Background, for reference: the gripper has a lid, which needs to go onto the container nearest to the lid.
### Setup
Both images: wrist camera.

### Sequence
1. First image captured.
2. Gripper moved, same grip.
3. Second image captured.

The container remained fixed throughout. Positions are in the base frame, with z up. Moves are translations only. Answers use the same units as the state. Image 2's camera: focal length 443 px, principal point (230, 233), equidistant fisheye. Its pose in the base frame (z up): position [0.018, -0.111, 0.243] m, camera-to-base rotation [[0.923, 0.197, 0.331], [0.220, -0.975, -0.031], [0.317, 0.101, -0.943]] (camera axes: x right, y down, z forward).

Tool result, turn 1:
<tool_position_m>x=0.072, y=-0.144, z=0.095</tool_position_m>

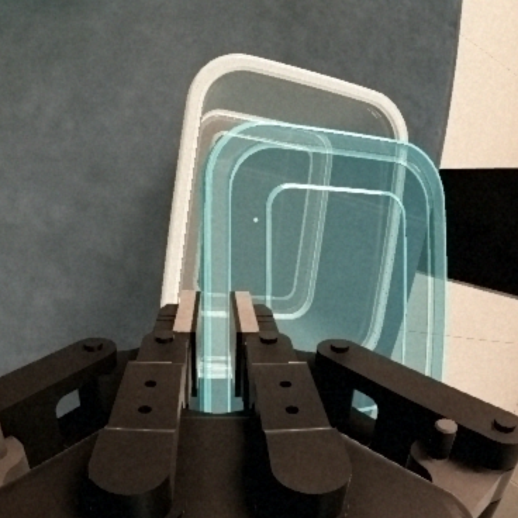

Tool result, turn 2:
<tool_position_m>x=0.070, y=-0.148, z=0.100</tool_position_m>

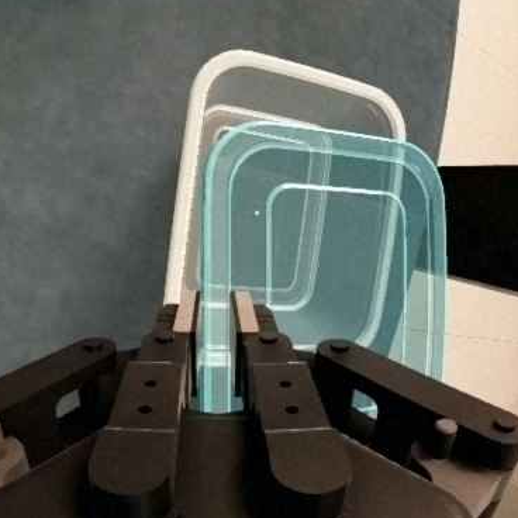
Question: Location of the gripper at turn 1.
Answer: x=0.072, y=-0.144, z=0.095
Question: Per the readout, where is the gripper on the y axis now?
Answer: -0.148
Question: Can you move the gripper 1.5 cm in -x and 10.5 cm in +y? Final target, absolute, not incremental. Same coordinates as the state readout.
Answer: x=0.055, y=-0.043, z=0.100
